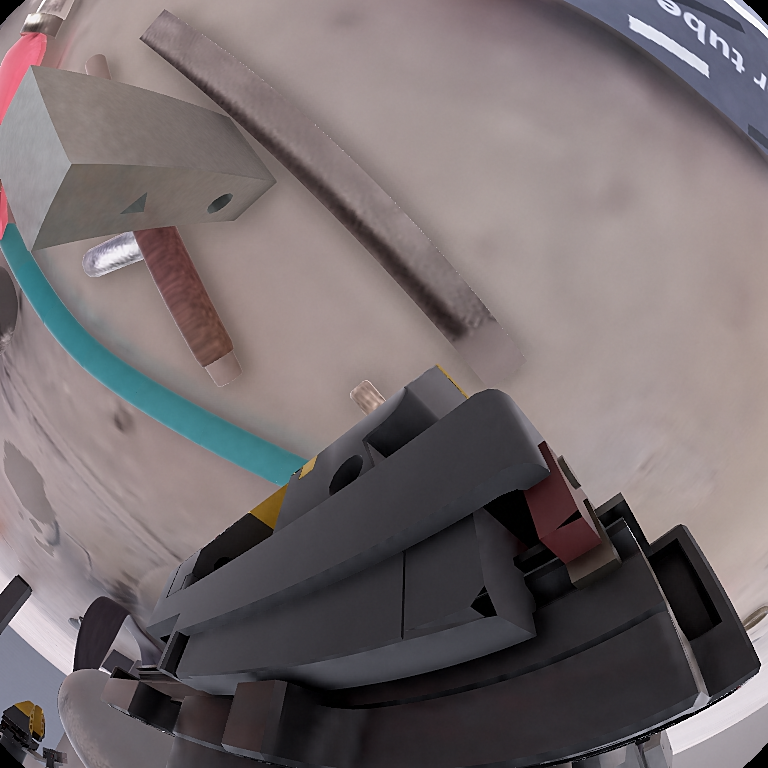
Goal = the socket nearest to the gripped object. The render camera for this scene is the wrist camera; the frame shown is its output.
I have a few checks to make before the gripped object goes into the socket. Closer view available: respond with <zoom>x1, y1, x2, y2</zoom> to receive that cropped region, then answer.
<zoom>160, 120, 510, 470</zoom>
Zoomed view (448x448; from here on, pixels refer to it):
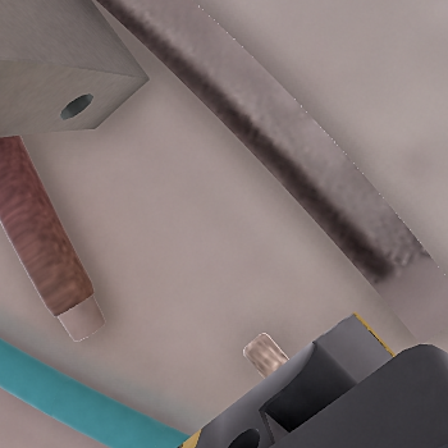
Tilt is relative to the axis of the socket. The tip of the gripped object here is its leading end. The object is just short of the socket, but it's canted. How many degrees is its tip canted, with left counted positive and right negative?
+4°
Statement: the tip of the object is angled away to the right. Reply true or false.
false
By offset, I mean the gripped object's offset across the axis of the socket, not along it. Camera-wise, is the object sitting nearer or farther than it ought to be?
farther
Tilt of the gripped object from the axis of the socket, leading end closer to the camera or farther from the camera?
farther
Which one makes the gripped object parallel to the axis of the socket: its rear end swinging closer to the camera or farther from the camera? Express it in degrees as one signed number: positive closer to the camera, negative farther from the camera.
-14
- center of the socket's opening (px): (76, 106)
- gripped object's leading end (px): (252, 340)
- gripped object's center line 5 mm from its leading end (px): (265, 355)
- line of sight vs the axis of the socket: 68°
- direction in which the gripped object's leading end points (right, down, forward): [-0.65, -0.76, -0.04]
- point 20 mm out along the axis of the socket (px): (119, 169)
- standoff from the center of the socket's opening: 73.0 mm
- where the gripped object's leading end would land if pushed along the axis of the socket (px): (83, 105)
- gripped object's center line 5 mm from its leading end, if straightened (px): (263, 356)
